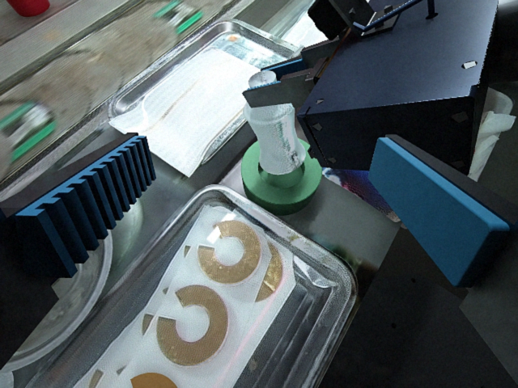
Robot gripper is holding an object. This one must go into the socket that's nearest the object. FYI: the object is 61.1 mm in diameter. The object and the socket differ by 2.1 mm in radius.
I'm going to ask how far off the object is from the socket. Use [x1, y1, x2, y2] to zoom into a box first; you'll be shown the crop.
[200, 90, 380, 270]
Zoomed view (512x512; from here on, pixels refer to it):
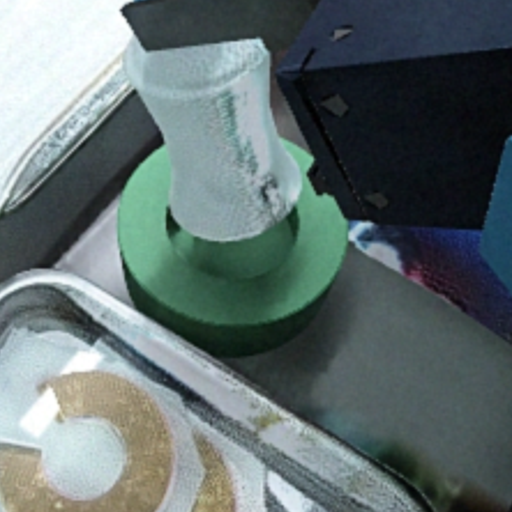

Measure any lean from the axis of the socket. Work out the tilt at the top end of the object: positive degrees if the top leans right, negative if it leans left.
-14.5°

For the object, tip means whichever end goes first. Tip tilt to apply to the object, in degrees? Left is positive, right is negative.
+14.5°

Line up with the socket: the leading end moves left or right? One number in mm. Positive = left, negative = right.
-1.3

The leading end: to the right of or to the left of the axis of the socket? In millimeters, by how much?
Left, 1.3 mm

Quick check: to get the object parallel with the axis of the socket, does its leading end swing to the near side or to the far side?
Far side

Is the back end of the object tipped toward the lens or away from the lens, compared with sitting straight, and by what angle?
Away from the lens, 6.2°

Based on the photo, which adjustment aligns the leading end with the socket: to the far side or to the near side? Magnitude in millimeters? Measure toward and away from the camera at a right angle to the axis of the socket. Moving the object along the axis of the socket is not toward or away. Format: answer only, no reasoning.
Near side, 0.8 mm
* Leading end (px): [233, 187]
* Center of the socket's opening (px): [232, 219]
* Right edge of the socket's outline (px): [299, 227]
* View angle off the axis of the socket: 31.1°
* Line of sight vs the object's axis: 42.1°
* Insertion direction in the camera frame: [0.02, 0.42, 0.91]
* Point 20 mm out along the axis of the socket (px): [235, 197]
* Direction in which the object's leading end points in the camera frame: [0.25, 0.53, 0.81]
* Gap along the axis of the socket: 27.2 mm
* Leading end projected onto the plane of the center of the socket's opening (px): [229, 218]
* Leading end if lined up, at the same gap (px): [236, 189]
